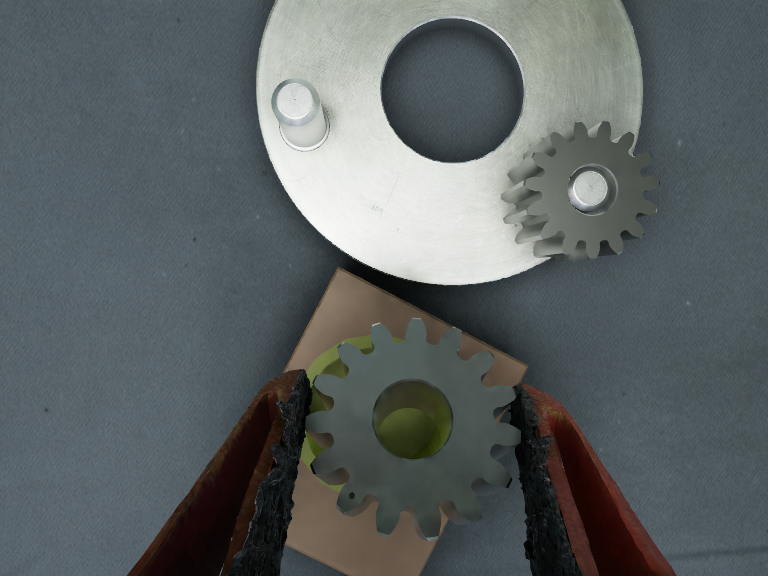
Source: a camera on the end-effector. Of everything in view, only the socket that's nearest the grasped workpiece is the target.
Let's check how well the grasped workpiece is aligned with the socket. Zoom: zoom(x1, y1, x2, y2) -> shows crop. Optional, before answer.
zoom(160, 160, 550, 550)
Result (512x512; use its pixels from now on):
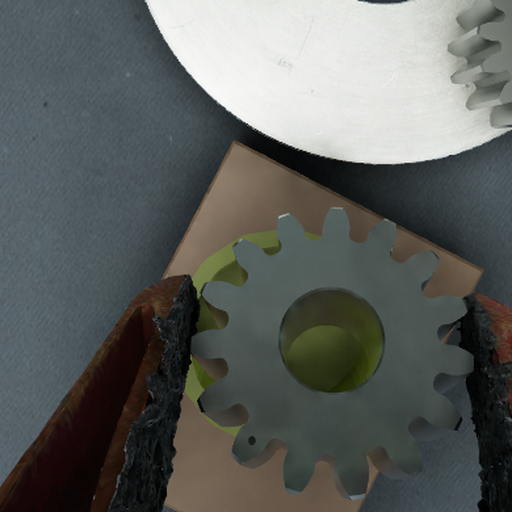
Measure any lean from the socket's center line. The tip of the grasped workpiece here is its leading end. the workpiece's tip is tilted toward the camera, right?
no
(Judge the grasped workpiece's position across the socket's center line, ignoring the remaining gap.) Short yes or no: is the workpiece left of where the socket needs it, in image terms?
No
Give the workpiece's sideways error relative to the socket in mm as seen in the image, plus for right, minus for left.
+7.8 mm
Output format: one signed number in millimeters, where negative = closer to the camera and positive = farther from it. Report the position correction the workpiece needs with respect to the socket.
4.9
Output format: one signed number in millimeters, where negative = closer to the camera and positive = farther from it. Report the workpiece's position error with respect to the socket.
-4.9
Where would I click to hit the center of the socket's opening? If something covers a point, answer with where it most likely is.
(282, 338)
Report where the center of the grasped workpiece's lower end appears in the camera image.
(326, 367)
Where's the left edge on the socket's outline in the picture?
(190, 357)
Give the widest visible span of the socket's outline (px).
187
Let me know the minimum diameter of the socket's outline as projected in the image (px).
183
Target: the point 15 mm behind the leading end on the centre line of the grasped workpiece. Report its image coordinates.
(329, 352)
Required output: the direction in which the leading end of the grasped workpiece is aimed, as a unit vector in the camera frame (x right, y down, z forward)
[0.02, 0.44, 0.90]
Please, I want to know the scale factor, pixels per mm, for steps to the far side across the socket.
4.1
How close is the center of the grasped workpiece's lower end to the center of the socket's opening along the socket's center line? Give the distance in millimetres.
40.9 mm
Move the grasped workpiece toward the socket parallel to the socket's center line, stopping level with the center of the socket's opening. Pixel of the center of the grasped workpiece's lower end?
(310, 312)
